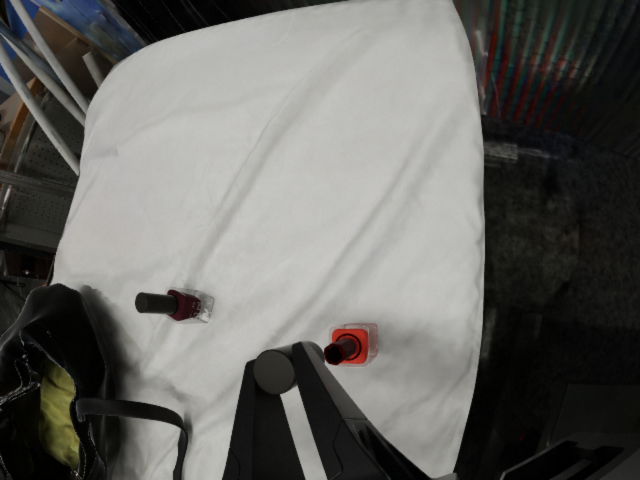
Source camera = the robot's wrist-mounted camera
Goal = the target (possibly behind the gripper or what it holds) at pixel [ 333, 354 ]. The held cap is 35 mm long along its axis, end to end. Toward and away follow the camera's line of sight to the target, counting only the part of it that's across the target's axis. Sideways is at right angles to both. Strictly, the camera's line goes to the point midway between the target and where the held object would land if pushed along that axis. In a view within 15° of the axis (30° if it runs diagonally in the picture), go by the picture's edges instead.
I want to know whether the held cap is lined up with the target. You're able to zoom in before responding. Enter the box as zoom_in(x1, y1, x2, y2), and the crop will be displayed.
zoom_in(250, 290, 370, 410)
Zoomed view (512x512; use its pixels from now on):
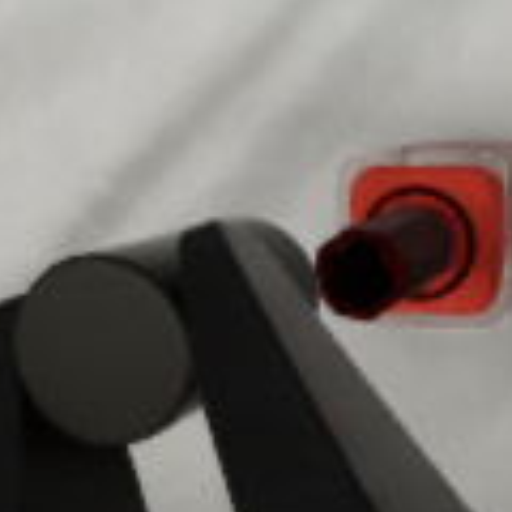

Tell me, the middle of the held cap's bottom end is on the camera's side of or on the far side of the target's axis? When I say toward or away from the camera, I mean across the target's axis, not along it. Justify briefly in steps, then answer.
Leading end at [245, 292], target at [358, 274]
Gap along the axis ≈ 33.1 mm
Pushed straight on, it lands at [336, 254]
Its miss has a component of 10.3 px away from the camera
Scale that way ≈ 7.33 px/mm
Offset = 10.3 / 7.33 = 1.4 mm
So: far side

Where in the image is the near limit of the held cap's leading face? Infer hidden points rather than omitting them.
[312, 261]

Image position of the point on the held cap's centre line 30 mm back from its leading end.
[122, 342]

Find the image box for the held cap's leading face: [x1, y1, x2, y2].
[172, 216, 320, 368]

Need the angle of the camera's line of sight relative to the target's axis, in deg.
18 degrees
